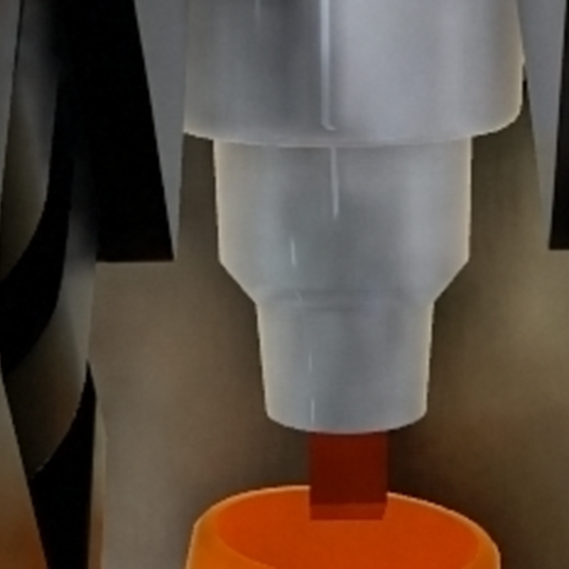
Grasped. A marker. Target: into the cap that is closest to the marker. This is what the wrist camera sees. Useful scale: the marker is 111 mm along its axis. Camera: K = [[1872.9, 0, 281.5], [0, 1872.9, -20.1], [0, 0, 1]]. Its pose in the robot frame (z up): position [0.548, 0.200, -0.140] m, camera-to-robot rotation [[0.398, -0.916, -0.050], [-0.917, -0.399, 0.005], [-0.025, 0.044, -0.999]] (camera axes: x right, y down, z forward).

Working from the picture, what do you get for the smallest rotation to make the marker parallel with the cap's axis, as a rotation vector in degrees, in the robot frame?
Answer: [0, 1, -5]
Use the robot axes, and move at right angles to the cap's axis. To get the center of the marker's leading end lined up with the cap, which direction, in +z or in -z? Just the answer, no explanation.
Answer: -z
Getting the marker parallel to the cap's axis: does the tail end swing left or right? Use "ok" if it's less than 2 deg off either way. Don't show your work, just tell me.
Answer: right
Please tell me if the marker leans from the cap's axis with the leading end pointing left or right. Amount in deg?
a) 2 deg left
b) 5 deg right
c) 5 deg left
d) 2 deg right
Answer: b
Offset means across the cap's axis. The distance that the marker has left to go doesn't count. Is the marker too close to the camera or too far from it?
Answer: Too close
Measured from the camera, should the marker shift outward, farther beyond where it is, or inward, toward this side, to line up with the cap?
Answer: Outward
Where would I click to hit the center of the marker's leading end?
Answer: (347, 531)
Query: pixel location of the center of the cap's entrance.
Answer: (346, 533)
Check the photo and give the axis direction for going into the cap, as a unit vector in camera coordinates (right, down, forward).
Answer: [-0.07, 1.00, 0.05]
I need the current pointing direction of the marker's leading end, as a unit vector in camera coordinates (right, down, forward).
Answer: [0.02, 1.00, 0.06]
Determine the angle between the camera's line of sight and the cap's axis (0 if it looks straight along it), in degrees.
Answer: 71 deg
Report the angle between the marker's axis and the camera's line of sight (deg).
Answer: 70 deg
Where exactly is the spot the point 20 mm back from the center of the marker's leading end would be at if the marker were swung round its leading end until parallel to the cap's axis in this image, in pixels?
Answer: (379, 99)
